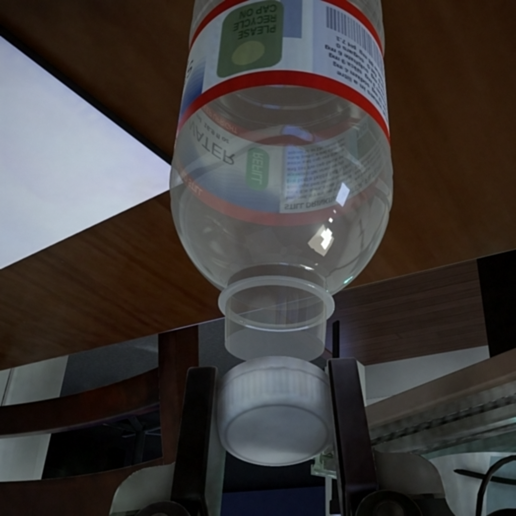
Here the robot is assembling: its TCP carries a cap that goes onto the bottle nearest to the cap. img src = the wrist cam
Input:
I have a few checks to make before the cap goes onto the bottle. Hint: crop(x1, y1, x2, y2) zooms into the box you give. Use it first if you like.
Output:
crop(170, 290, 340, 460)
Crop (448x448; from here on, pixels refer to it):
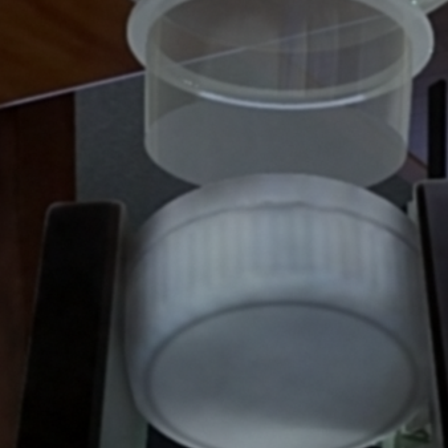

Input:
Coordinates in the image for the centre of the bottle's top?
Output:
(275, 150)

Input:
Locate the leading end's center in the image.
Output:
(277, 274)

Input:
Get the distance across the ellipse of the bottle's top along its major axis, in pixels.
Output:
265

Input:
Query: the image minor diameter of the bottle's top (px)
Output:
104

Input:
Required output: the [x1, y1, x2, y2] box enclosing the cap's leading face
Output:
[121, 171, 432, 365]

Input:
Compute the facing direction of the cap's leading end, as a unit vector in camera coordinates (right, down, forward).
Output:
[-0.01, -0.65, 0.76]

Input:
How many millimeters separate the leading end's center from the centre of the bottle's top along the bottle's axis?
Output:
10 mm

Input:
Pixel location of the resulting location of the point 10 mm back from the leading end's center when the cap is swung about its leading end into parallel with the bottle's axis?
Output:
(273, 383)

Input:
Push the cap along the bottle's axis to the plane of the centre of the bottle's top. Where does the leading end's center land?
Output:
(281, 169)

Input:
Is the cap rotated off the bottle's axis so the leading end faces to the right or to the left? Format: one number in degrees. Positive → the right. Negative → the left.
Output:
-3

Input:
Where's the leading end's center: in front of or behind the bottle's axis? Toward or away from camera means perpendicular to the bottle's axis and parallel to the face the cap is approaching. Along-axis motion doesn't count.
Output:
Behind

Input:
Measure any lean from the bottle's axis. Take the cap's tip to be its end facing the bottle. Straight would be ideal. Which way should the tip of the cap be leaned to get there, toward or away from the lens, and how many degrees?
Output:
Toward the lens, 19°

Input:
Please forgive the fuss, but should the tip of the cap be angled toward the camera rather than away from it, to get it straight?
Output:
Yes
